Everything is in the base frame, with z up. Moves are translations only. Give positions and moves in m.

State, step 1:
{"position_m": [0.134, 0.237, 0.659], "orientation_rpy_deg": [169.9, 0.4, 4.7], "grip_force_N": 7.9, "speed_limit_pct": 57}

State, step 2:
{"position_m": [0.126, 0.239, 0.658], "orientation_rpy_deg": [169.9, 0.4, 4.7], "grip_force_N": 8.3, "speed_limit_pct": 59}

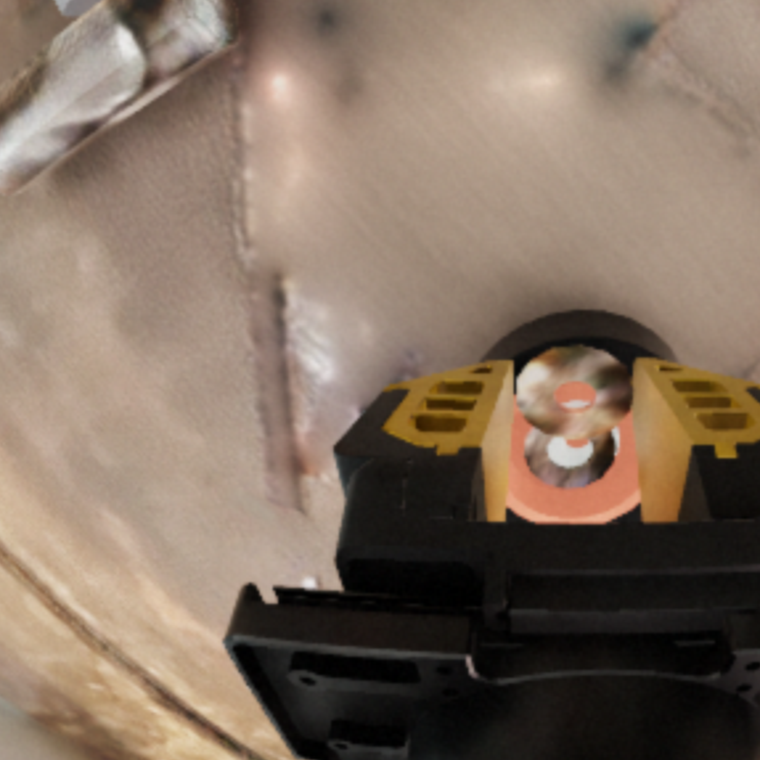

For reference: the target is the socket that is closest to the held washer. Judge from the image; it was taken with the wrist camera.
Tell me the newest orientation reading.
[169.9, 0.4, 4.7]

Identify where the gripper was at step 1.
[0.134, 0.237, 0.659]
